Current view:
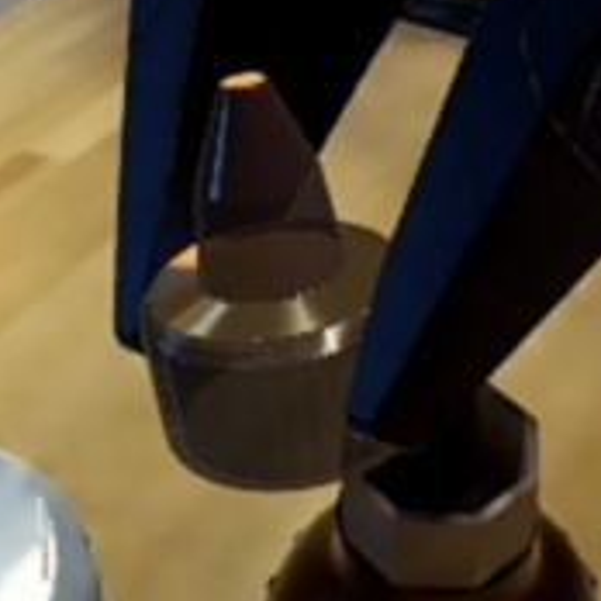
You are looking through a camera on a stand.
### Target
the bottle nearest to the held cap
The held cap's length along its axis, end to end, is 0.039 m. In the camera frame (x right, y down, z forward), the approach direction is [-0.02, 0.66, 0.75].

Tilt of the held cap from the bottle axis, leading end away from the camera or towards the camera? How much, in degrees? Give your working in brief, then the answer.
Leading end at [296, 408]
30 mm back along its center line: [256, 162]
If it were straight, that would be at [276, 190]
The difference has a component of 34.4 px away from the camera
At about 5.81 px/mm, that's 34.4 / 5.81 = 5.9 mm
Its upper end leans asin(5.9 / 30) = 11° that way, so its leading end points towards the camera
Final answer: 11 degrees towards
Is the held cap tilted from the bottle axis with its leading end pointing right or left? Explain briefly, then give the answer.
Leading end at [296, 408]
30 mm back along its center line: [256, 162]
If it were straight, that would be at [276, 190]
The difference has a component of 24.5 px left
At about 10.27 px/mm, that's 24.5 / 10.27 = 2.4 mm
Its upper end leans asin(2.4 / 30) = 5° that way, so its leading end points right
Final answer: right
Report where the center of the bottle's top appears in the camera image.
[440, 444]
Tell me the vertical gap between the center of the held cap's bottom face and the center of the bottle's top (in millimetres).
7.3
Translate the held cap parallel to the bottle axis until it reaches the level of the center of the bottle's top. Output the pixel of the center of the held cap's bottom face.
[301, 450]
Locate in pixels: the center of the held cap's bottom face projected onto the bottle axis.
[442, 402]
